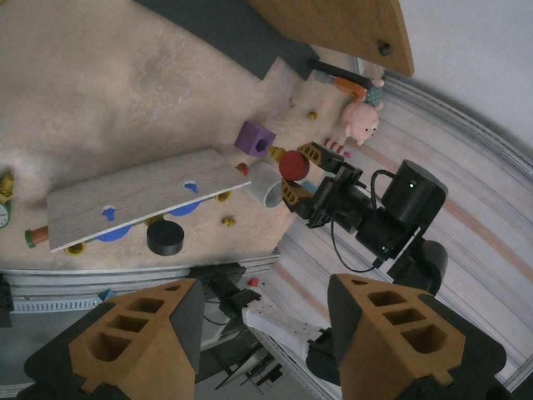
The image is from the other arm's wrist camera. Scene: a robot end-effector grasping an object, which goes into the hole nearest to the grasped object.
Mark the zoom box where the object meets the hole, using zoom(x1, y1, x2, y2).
zoom(230, 110, 330, 210)
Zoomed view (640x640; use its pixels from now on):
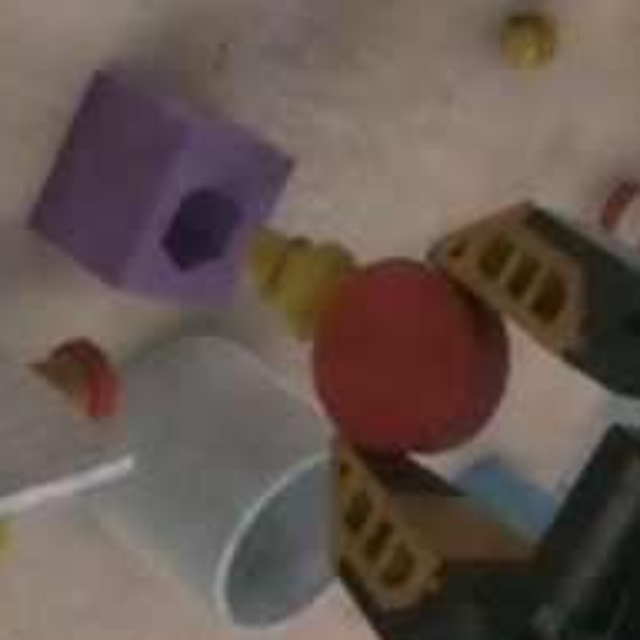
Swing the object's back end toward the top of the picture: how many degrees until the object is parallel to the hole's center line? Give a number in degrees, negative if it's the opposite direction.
1
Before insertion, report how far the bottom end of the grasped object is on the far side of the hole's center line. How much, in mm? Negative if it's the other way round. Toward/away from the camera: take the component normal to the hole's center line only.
-1.0
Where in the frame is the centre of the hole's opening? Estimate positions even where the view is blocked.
[203, 226]
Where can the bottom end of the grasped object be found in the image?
[254, 247]
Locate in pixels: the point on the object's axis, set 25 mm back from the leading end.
[317, 291]
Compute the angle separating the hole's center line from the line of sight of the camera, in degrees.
50
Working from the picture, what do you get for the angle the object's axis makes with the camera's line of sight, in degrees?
52
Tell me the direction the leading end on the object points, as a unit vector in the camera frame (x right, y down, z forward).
[-0.64, -0.57, 0.51]
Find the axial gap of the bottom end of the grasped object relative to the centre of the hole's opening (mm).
19.9
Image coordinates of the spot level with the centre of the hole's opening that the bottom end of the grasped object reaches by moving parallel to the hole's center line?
[207, 216]
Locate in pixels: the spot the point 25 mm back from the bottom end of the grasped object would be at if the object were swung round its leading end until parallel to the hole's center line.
[317, 289]
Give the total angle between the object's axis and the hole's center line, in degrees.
1
